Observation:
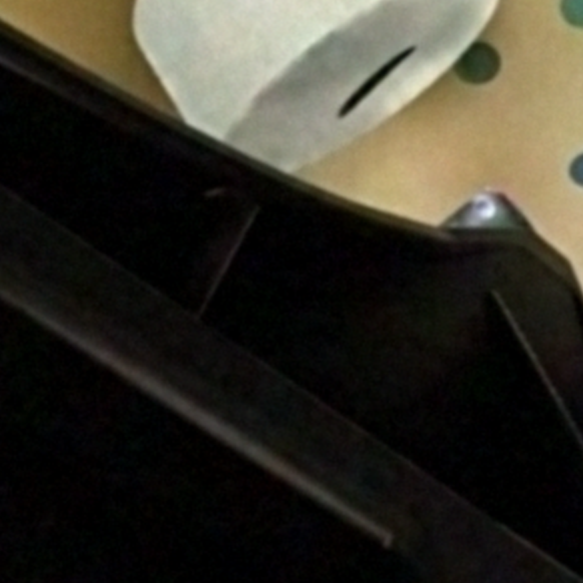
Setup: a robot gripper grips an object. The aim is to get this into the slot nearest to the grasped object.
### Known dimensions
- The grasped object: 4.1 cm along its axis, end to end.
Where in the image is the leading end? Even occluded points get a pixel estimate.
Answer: [458, 209]
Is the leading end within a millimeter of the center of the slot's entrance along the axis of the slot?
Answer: no
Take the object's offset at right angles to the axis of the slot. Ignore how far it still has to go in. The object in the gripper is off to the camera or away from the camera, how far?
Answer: To the camera, 4 mm.
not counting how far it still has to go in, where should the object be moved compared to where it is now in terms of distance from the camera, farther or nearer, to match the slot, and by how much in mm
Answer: farther, 4 mm
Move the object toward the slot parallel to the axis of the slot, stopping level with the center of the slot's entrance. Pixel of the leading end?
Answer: [366, 81]
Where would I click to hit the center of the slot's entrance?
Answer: [370, 84]
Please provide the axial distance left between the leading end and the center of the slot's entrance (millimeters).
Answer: 33 mm
